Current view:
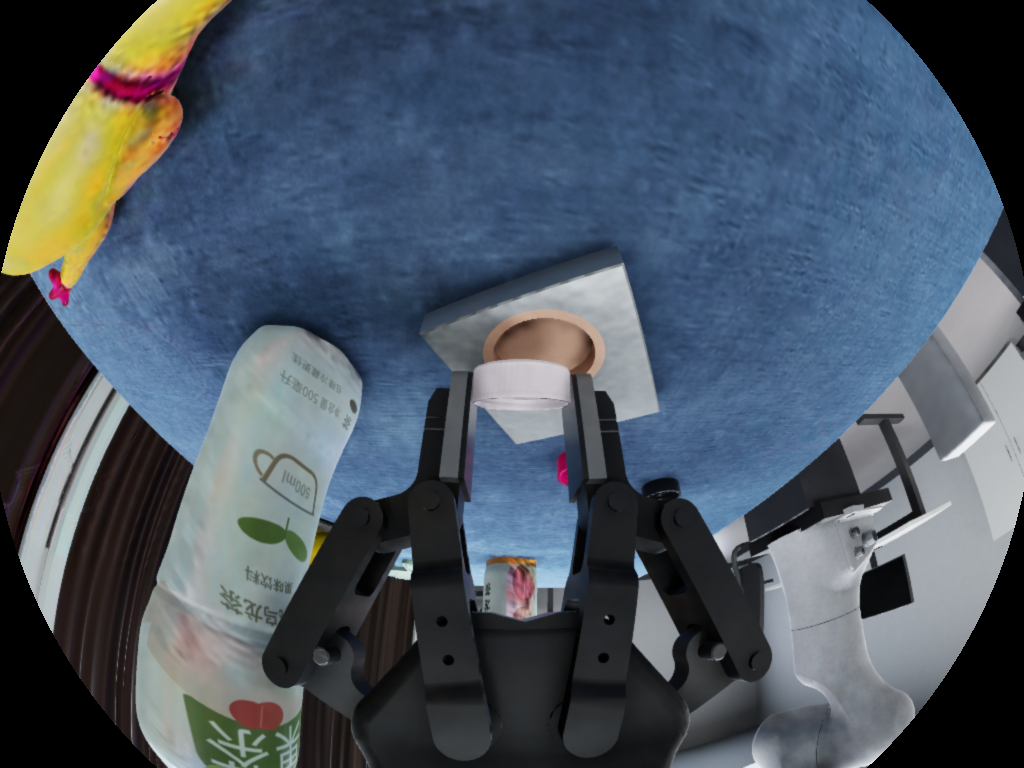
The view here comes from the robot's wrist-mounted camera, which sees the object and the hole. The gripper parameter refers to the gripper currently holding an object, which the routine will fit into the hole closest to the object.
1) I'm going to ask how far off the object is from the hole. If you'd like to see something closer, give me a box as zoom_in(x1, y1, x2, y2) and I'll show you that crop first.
zoom_in(390, 210, 650, 470)
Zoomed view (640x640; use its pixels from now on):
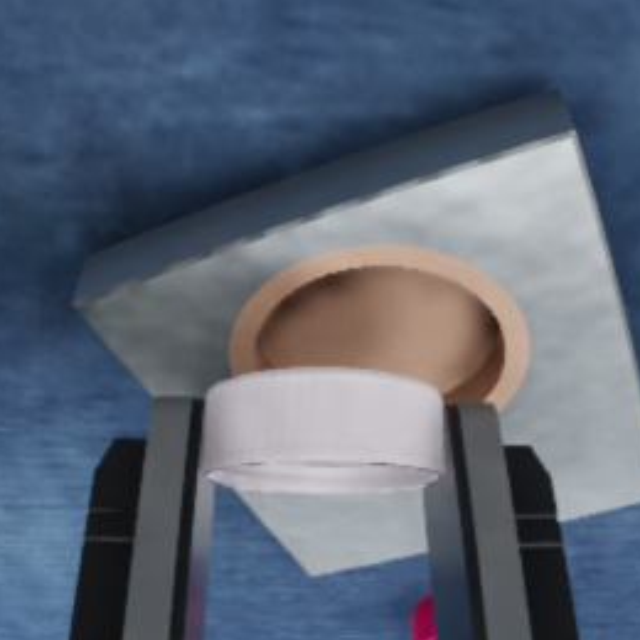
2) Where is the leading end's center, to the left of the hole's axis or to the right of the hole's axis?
left
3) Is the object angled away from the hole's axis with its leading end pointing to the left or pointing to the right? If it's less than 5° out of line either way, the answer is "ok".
ok
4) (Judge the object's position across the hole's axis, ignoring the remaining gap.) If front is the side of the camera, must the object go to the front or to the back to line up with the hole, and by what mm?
To the back, 3.3 mm.
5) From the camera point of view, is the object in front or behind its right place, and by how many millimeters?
In front, 3.3 mm
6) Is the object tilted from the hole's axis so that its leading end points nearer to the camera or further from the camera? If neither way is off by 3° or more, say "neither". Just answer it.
nearer
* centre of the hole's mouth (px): (379, 362)
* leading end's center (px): (323, 394)
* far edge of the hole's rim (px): (377, 441)
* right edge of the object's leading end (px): (442, 394)
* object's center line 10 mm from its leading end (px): (323, 468)
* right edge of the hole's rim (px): (504, 362)
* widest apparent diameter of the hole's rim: 252 px
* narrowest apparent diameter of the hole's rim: 174 px
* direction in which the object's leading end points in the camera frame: [0.01, -0.98, 0.19]
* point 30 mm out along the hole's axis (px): (385, 540)
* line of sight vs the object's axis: 77°
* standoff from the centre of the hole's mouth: 9.0 mm
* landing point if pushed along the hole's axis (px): (324, 346)
